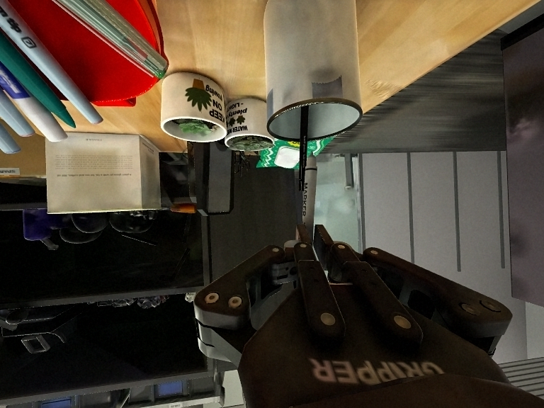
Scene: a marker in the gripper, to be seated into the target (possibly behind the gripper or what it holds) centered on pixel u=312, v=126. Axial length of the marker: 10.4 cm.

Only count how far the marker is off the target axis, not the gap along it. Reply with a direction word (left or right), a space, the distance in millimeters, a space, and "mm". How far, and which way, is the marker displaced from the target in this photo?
left 1.3 mm

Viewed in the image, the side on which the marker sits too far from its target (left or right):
Left

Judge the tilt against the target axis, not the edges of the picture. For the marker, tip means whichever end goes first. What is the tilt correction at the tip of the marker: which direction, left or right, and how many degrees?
Left, 5.2°

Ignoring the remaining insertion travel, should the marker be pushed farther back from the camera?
No.

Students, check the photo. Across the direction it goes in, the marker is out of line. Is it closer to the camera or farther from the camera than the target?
Farther
